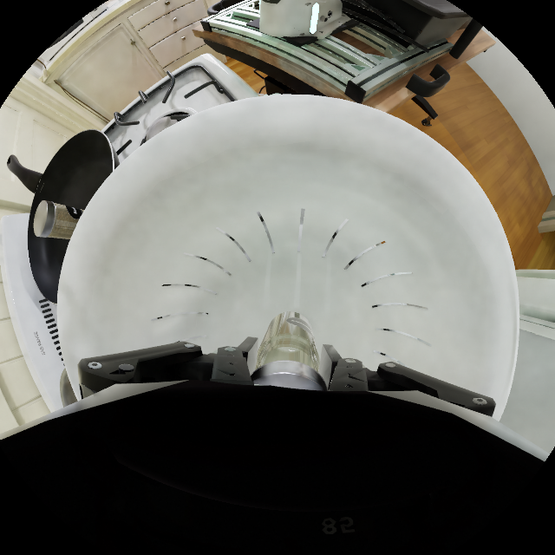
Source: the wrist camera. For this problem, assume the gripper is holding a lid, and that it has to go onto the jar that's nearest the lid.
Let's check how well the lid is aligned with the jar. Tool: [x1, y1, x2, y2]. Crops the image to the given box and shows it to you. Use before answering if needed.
[210, 310, 360, 460]
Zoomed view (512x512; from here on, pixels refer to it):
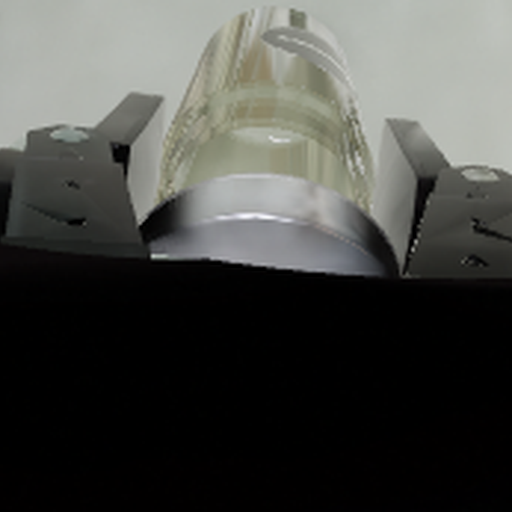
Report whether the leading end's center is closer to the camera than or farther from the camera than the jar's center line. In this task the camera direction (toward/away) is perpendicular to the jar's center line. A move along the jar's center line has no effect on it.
farther
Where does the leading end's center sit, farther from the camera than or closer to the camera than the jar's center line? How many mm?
farther, 4.4 mm
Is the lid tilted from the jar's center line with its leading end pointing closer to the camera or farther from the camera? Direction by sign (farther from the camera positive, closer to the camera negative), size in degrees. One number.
-1
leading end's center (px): [258, 296]
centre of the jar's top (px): [262, 218]
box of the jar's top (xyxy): [153, 118, 371, 306]
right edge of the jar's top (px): [371, 224]
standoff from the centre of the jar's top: 19.1 mm
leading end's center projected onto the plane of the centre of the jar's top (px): [263, 239]
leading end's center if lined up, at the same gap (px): [257, 272]
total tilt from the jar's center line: 1°
